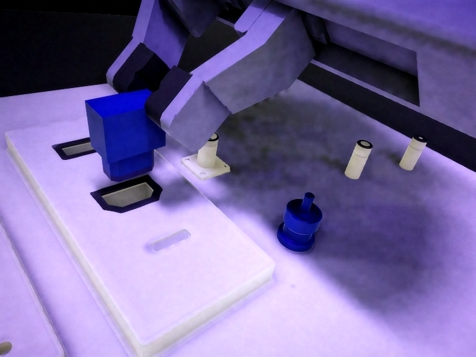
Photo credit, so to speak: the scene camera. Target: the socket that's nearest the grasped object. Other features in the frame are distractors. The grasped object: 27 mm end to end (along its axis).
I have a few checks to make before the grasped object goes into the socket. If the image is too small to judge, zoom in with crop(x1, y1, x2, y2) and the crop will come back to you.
crop(40, 80, 230, 270)
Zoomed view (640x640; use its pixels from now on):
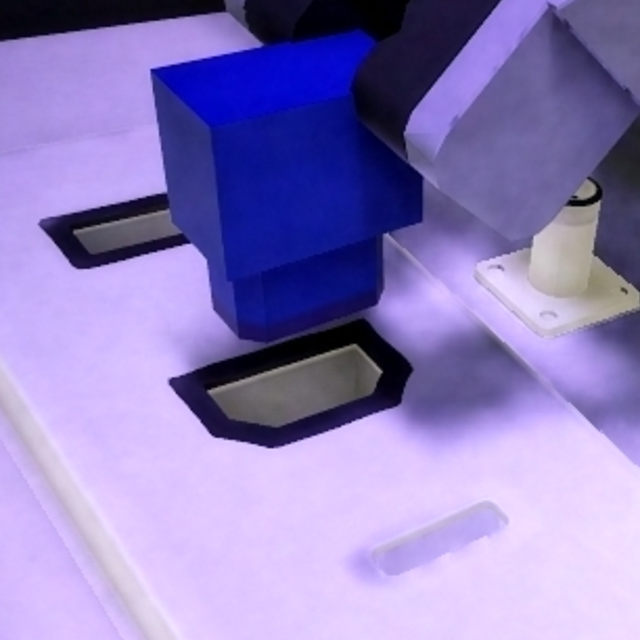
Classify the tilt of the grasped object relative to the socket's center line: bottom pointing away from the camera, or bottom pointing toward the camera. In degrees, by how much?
away, 1°
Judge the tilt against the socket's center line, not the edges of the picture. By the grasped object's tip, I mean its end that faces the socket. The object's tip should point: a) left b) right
a
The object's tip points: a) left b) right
b
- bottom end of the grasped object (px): [305, 304]
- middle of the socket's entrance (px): [303, 384]
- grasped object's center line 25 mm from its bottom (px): [291, 89]
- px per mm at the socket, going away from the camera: 5.8
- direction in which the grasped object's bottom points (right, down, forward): [-0.12, 0.79, 0.60]
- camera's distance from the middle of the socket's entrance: 14.3 cm
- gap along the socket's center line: 10.8 mm
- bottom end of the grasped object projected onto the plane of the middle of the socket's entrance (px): [305, 384]
